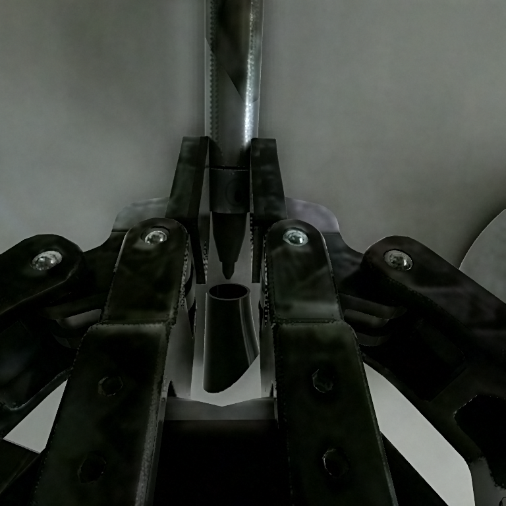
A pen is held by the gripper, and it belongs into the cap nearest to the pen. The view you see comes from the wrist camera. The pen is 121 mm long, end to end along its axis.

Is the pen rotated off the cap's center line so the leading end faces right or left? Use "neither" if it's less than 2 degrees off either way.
neither
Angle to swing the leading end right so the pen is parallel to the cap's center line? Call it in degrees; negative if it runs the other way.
1
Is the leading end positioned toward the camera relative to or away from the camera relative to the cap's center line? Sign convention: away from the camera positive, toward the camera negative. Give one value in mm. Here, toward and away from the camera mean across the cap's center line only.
-7
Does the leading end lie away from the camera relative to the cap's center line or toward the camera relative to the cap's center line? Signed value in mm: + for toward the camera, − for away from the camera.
7
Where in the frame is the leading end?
(228, 279)
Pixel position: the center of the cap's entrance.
(228, 291)
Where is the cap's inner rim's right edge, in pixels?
(247, 291)
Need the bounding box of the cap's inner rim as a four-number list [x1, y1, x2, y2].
[209, 283, 247, 299]
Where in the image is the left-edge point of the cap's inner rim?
(208, 291)
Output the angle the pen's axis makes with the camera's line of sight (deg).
67
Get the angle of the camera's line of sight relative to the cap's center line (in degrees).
67
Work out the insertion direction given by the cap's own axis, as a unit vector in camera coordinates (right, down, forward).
[-0.03, 0.96, 0.29]
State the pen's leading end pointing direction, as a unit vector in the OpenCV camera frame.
[-0.04, 0.95, 0.31]
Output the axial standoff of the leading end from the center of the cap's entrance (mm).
7
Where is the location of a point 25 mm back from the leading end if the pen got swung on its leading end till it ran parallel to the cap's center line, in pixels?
(228, 204)
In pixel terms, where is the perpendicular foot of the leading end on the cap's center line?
(228, 271)
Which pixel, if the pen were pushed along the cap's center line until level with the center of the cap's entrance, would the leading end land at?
(227, 299)
